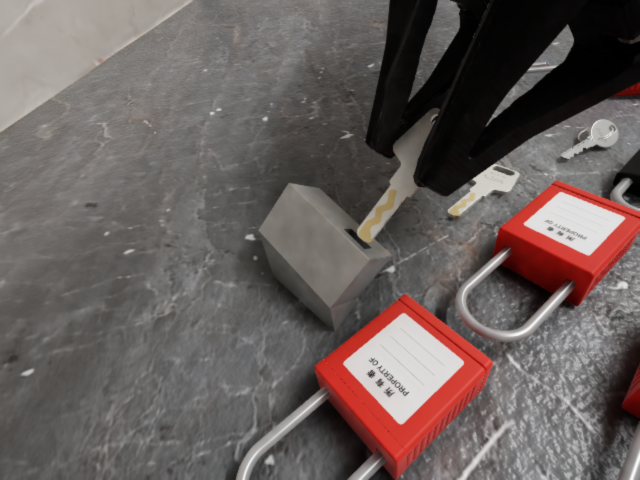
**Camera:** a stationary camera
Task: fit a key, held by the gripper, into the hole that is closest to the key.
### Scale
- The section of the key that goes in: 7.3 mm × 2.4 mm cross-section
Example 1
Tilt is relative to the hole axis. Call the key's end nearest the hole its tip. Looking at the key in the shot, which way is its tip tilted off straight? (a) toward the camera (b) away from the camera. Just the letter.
a

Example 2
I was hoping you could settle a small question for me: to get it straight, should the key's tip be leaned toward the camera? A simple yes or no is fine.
No

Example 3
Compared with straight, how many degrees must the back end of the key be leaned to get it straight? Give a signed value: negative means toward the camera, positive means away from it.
-7°

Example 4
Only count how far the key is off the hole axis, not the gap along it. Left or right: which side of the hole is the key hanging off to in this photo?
right

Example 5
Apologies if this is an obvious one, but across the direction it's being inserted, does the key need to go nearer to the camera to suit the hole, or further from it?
further

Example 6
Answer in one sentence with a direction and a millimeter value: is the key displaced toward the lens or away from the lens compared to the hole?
It is displaced 6.4 mm toward the lens.

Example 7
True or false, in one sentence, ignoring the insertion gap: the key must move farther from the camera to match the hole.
True, it must move farther from the camera.
